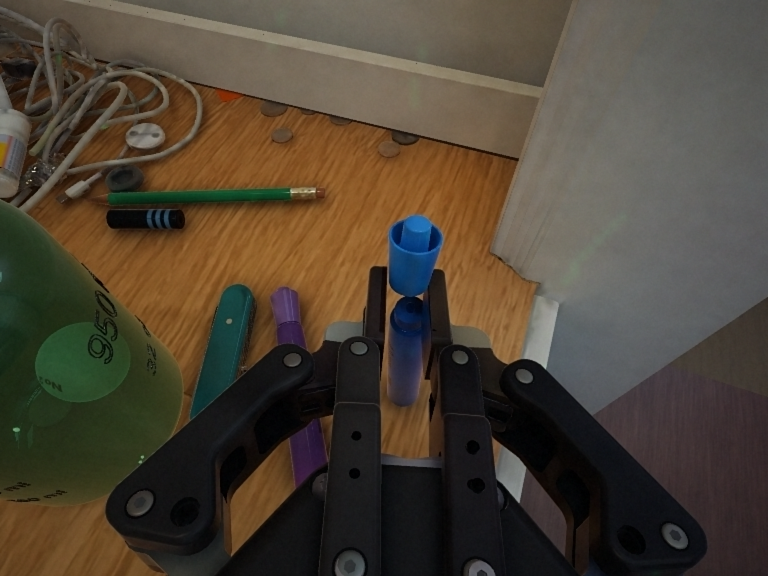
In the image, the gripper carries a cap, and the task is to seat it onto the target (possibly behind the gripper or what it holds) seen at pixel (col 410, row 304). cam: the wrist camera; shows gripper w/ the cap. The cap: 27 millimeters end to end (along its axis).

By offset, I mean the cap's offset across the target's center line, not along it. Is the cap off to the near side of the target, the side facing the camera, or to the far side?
far
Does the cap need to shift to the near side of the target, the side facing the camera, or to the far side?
near
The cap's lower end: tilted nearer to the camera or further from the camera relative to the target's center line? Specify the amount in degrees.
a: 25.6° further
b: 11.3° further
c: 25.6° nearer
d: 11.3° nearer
d
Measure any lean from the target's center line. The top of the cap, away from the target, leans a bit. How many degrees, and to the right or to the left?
3.0° to the right
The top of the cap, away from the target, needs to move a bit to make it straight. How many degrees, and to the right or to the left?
3.0° to the left
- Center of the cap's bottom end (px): (408, 282)
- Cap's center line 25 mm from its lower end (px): (417, 228)
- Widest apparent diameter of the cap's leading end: 40 px
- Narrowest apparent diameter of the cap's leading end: 29 px
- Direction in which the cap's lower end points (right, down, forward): [-0.07, 0.67, 0.73]
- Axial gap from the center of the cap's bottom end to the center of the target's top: 13.0 mm
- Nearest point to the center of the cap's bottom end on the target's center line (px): (412, 287)
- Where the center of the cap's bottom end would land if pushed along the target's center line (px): (407, 300)
